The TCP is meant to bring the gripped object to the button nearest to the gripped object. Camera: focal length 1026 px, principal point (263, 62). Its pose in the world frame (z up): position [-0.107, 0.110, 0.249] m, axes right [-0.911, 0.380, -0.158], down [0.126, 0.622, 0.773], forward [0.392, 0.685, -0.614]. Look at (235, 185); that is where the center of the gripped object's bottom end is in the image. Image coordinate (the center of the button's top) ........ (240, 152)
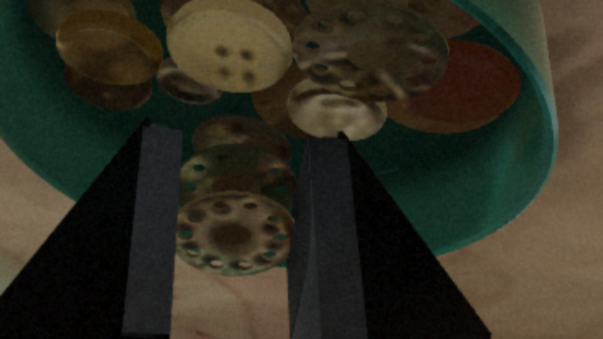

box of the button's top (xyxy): [190, 123, 289, 180]
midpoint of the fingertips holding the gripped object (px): (237, 196)
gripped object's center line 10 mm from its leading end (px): (235, 230)
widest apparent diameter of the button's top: 101 px
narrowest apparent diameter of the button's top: 55 px
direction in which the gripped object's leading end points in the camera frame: [-0.02, -0.64, 0.77]
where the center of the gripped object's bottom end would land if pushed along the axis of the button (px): (243, 147)

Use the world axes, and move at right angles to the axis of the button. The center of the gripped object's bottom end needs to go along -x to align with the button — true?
no

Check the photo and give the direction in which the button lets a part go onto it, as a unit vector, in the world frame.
[0.00, 0.00, -1.00]

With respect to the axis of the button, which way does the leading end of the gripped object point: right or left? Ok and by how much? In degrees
8.4° left

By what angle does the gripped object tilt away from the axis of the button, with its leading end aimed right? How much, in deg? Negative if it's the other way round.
-8.4

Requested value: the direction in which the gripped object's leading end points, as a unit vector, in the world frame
[0.24, 0.12, -0.96]

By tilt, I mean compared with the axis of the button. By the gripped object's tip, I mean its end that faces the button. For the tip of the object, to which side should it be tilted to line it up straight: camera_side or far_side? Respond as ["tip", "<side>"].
["tip", "camera_side"]

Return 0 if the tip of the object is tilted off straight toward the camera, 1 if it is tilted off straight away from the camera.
1

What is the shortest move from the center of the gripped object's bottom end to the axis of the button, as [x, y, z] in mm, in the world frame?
[1.2, 1.5, 0.0]

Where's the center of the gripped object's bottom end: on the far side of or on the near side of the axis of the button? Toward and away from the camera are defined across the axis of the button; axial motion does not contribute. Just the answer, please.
near side
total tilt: 15.5°
